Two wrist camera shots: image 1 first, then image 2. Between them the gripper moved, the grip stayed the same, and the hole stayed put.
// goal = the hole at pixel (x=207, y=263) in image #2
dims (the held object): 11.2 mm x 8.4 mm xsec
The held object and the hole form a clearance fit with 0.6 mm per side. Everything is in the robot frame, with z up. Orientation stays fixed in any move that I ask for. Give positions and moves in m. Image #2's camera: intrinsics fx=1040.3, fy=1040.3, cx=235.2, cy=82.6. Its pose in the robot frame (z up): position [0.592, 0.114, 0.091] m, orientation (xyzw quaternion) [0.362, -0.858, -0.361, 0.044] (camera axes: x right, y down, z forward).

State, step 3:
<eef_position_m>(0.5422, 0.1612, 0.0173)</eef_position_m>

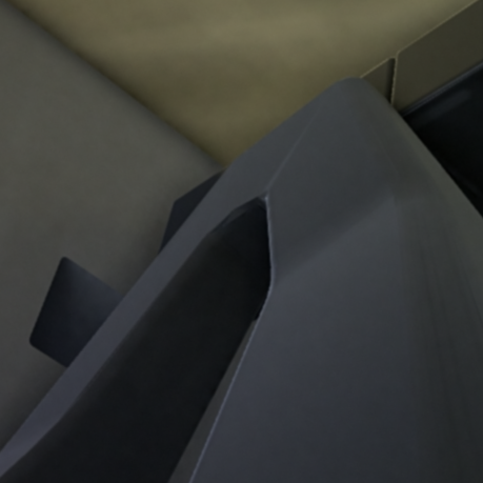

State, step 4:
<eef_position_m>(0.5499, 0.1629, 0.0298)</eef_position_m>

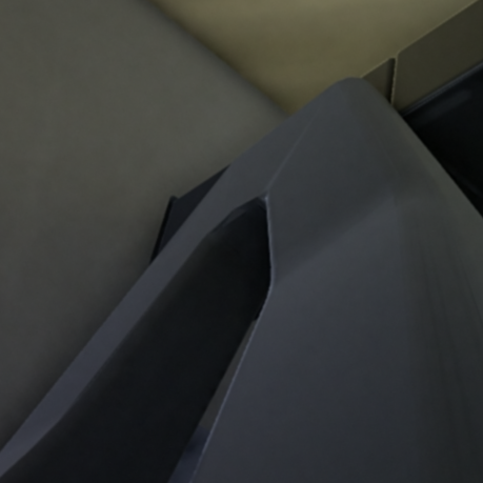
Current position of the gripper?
(0.5499, 0.1629, 0.0298)
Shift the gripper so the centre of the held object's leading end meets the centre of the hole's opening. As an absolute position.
(0.5485, 0.1652, 0.0276)
